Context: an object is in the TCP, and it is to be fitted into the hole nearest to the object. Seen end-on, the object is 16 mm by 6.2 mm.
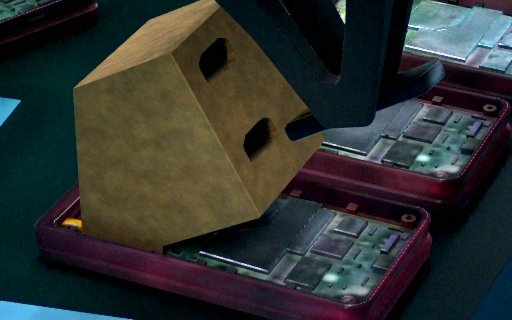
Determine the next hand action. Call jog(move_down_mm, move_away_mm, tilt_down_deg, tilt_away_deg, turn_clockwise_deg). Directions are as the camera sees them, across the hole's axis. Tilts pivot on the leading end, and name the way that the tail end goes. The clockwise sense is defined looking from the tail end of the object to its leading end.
jog(0.3, 0.2, 2, -3, -7)

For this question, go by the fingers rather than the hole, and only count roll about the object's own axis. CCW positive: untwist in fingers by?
+7°

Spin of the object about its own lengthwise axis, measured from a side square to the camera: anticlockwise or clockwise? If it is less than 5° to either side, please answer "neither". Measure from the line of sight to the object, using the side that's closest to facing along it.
Anticlockwise
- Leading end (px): (296, 126)
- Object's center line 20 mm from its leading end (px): (355, 104)
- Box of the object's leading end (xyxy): [280, 108, 311, 144]
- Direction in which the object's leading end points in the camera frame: [-0.80, 0.29, 0.52]
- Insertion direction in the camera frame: [-0.78, 0.25, 0.58]
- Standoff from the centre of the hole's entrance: 13 mm
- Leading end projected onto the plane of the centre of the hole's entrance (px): (259, 138)
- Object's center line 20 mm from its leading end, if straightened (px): (353, 107)
